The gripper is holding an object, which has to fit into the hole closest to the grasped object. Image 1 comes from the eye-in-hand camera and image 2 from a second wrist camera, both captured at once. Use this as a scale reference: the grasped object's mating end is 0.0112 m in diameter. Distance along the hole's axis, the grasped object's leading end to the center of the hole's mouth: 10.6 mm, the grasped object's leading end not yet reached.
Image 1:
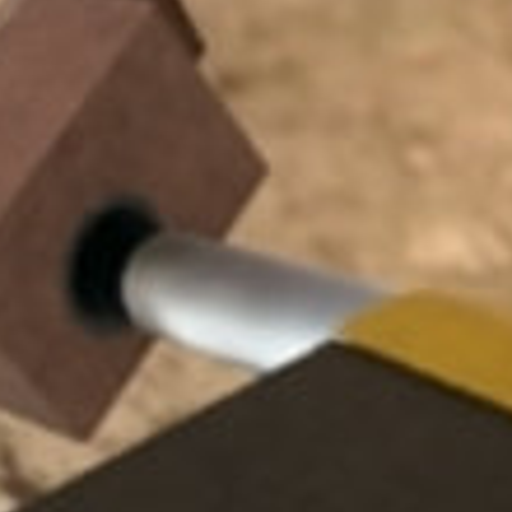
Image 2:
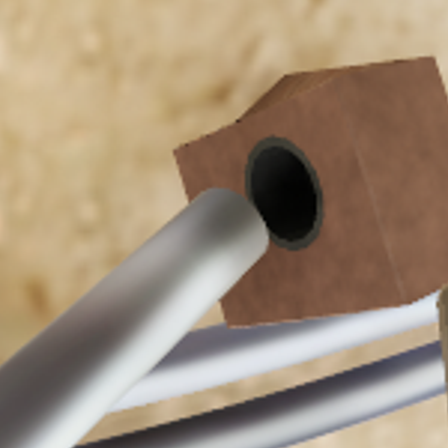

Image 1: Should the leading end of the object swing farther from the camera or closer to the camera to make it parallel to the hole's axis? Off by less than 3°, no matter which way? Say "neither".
closer
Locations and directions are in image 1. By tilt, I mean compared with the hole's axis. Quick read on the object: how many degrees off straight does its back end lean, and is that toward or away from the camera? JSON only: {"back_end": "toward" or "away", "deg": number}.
{"back_end": "toward", "deg": 21}
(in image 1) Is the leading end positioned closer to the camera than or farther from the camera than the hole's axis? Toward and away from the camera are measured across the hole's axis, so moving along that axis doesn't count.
closer
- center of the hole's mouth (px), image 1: (117, 265)
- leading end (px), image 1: (171, 284)
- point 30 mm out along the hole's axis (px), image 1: (321, 328)
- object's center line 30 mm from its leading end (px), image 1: (306, 328)
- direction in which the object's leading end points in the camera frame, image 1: [-0.36, 0.01, 0.93]
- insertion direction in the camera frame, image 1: [-0.66, -0.10, 0.74]
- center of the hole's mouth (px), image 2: (282, 194)
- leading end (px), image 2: (230, 225)
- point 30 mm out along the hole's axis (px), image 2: (93, 251)
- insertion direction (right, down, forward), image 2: [0.77, -0.14, 0.62]
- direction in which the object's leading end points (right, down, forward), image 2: [0.53, -0.39, 0.75]
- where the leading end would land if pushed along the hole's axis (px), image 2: (291, 205)
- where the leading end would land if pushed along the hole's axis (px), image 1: (103, 263)
